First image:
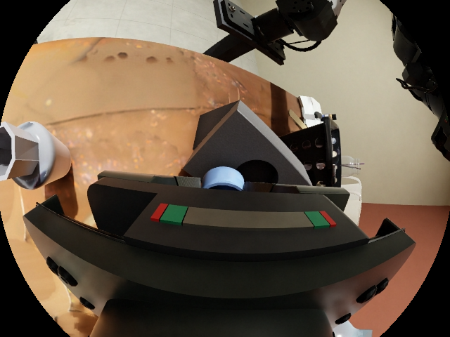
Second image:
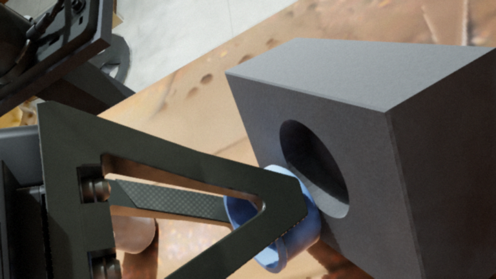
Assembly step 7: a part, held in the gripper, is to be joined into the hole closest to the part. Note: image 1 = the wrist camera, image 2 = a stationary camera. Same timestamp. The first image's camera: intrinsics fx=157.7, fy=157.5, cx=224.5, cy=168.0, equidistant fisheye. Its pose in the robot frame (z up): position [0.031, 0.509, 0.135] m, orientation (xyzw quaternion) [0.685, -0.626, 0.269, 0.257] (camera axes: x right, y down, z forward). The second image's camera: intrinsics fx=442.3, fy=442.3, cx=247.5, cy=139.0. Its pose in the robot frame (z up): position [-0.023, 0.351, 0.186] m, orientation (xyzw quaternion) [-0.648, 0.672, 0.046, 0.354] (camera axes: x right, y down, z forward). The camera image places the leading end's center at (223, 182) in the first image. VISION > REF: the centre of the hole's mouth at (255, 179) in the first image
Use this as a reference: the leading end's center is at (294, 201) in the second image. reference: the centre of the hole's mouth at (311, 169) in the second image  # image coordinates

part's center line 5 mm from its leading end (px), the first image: (223, 186)
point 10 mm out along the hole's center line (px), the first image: (256, 188)
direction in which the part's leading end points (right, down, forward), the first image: [0.02, -0.59, 0.81]
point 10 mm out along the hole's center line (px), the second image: (286, 184)
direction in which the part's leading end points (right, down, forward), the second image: [0.80, -0.42, 0.42]
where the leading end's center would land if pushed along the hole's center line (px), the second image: (299, 198)
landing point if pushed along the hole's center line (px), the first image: (223, 180)
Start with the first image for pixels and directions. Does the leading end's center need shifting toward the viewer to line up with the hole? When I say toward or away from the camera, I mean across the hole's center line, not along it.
yes
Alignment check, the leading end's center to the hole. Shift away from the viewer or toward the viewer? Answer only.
toward
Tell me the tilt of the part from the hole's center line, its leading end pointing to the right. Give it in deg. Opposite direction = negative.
-7
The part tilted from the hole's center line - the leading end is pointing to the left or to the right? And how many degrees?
left, 7°
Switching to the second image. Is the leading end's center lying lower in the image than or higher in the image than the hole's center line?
lower
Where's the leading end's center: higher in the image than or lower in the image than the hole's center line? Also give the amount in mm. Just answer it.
lower, 6 mm
